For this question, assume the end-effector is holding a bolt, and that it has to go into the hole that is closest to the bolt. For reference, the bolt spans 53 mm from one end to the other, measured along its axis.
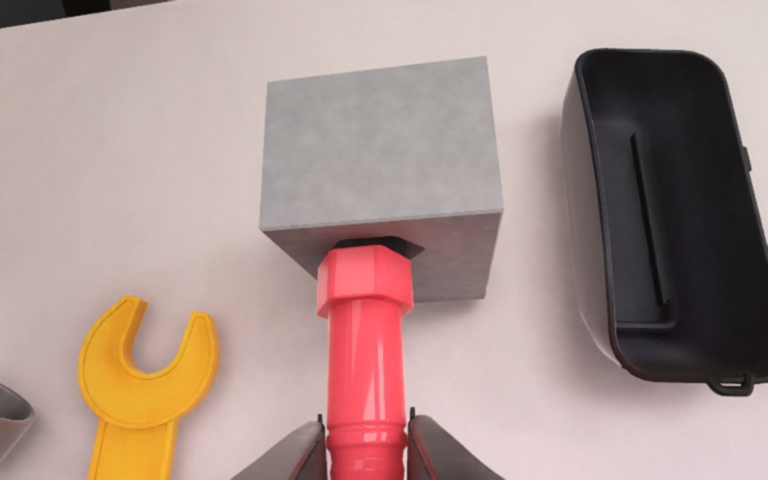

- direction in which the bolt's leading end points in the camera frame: [-0.03, -0.89, 0.46]
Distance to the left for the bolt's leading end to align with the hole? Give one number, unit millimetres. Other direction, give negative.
-2.6
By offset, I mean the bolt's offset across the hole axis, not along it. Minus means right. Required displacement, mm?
-2.6 mm
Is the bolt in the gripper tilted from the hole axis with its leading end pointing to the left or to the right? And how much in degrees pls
0°
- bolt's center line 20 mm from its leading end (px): (365, 354)
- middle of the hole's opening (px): (375, 252)
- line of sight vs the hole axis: 72°
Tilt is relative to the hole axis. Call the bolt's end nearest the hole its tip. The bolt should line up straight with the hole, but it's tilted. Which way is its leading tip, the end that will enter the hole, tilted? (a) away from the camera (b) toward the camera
a
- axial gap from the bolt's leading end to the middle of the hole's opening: 3.4 mm
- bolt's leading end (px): (363, 264)
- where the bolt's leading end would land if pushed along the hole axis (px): (363, 250)
